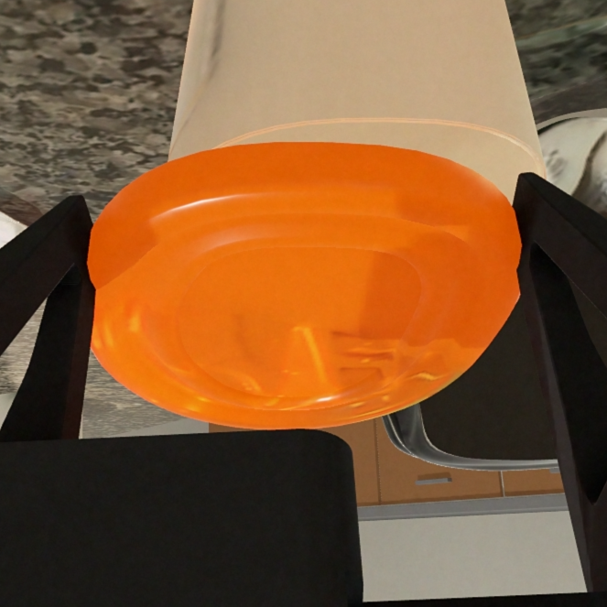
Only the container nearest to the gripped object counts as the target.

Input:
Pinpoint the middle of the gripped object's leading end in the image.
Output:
(291, 310)
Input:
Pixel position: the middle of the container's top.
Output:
(339, 240)
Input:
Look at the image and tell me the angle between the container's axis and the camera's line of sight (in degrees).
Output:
68
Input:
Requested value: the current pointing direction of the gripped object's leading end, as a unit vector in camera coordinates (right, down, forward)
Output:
[-0.03, -0.87, 0.50]
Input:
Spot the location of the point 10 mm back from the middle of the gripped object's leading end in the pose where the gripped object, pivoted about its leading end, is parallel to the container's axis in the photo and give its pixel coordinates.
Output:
(293, 349)
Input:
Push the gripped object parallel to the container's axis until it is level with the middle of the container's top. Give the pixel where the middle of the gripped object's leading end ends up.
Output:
(289, 243)
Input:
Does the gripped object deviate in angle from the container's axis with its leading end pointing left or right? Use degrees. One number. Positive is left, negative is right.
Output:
0
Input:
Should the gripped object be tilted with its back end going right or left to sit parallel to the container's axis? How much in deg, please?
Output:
0°
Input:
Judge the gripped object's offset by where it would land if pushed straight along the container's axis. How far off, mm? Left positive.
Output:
12.8 mm
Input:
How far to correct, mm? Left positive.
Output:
-12.8 mm
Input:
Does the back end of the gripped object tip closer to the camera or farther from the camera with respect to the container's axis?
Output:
closer
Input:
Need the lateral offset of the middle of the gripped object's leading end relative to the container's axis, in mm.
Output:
12.8
